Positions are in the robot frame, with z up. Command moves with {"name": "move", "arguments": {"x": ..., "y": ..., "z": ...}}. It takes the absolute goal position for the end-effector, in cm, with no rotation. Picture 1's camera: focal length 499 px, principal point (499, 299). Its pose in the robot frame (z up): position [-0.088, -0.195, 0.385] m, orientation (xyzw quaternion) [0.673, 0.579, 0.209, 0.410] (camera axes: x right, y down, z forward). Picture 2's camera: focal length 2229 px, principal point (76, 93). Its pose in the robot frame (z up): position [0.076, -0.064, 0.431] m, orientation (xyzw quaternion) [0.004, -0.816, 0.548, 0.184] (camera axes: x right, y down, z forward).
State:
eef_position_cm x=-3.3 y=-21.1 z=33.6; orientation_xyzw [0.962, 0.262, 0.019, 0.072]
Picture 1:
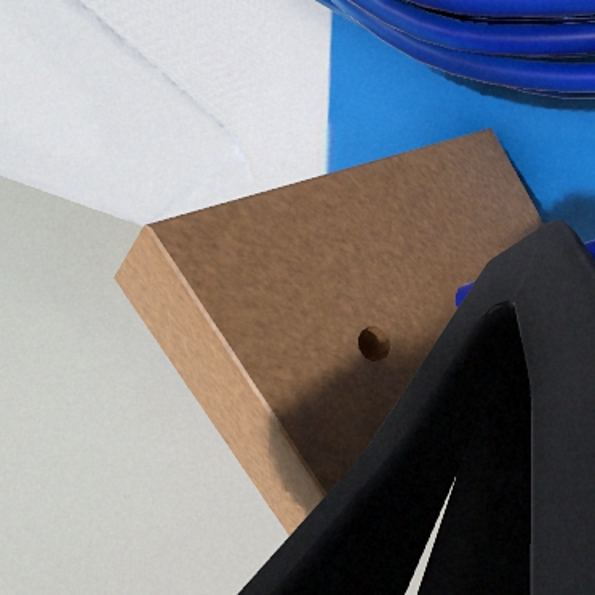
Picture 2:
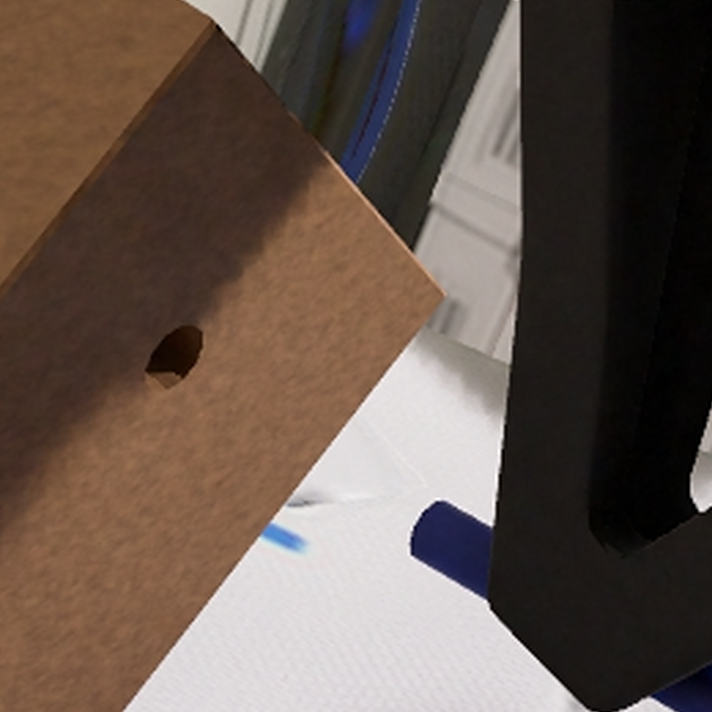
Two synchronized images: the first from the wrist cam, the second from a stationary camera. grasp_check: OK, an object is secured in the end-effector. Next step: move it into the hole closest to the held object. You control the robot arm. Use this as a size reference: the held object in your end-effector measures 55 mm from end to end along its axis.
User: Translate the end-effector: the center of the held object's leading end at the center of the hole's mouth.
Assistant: {"name": "move", "arguments": {"x": -1.5, "y": -23.9, "z": 33.4}}
